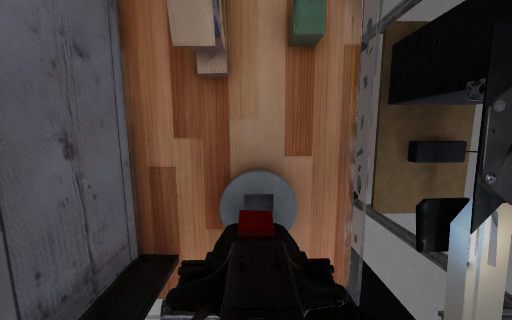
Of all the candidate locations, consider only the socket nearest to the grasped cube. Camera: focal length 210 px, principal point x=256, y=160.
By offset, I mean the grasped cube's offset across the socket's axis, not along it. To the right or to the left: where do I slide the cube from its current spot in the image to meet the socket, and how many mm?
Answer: To the right, 4 mm
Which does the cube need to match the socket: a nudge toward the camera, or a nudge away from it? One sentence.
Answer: It needs a nudge toward the camera.
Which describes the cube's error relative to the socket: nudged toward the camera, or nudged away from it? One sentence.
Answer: It's nudged away from the camera.
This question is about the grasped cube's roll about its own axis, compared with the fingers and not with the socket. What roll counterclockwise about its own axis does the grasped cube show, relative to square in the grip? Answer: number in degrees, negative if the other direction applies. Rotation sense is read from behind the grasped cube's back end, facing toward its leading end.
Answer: -2
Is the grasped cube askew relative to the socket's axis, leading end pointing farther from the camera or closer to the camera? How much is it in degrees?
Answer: Closer, 18°
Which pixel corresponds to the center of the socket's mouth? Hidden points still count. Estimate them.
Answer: x=258, y=209
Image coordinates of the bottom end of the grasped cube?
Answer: x=255, y=222
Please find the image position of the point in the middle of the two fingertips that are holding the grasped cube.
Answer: x=255, y=234
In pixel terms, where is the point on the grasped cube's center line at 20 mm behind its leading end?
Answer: x=255, y=239
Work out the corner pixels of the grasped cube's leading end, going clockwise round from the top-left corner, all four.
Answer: x=239, y=209, x=271, y=209, x=269, y=235, x=239, y=234
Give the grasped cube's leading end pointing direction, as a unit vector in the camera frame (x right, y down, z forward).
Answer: [-0.01, -0.43, 0.90]
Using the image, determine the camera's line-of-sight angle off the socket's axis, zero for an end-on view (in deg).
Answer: 21°
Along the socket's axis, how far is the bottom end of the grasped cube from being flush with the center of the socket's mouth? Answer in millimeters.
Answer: Can't tell exactly at this size: about 16 to 39 mm. A closer look would settle it.
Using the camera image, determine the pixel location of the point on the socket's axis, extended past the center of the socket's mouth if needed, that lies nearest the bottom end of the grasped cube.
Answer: x=259, y=220
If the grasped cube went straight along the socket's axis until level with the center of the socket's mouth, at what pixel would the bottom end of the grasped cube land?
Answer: x=254, y=211
